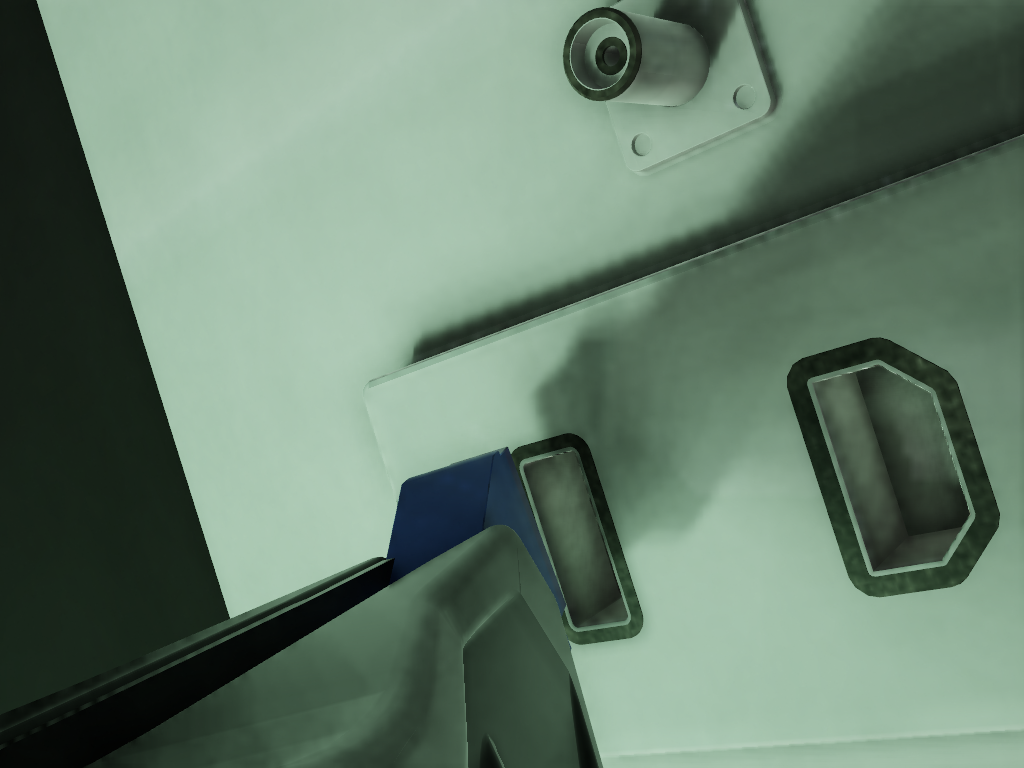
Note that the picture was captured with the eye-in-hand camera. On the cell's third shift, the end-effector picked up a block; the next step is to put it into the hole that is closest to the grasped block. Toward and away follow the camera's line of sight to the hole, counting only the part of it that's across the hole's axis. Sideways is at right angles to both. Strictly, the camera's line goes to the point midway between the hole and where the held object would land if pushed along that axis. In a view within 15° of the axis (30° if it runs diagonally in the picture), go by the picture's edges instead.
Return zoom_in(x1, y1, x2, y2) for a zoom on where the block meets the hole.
zoom_in(330, 260, 770, 700)
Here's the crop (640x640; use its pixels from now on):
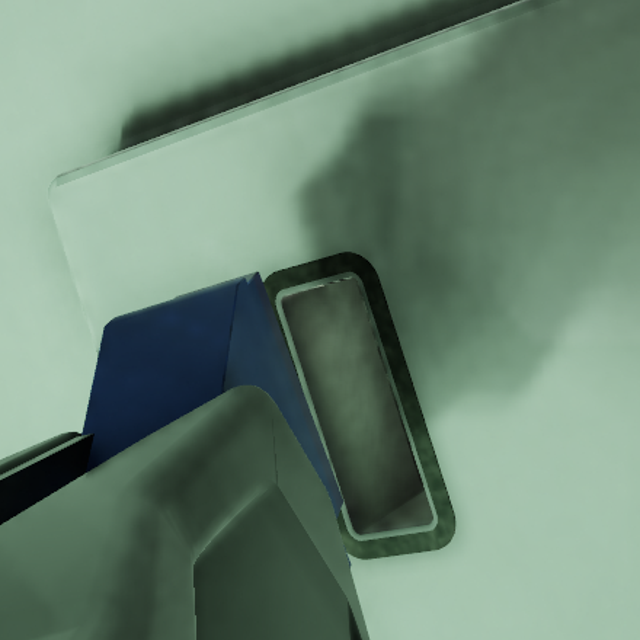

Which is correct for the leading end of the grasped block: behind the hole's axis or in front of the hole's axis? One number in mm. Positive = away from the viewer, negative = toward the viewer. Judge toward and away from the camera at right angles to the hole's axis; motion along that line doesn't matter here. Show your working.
Leading end at (259, 399), hole at (353, 407)
Gap along the axis ≈ 8.5 mm
Pushed straight in, it lands at (322, 369)
Its miss has a component of 10.4 px away from the viewer
Scale that way ≈ 10.36 px/mm
Offset = 10.4 / 10.36 = 1.0 mm
Answer: 1.0

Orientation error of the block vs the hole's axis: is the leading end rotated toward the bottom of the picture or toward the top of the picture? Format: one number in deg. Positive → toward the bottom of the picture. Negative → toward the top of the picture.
-11

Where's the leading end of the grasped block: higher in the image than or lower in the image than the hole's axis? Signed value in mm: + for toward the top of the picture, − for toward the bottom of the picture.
3.7

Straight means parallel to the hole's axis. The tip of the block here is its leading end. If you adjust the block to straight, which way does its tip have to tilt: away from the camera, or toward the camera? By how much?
Toward the camera, 21 degrees

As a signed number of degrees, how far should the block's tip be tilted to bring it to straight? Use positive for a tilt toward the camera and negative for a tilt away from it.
+21°
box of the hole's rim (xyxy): [280, 278, 430, 532]
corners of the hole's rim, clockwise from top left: (280, 298), (352, 278), (430, 520), (355, 532)
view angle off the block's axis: 21 degrees
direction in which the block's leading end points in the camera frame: [0.20, -0.16, 0.97]
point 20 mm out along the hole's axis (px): (195, 491)
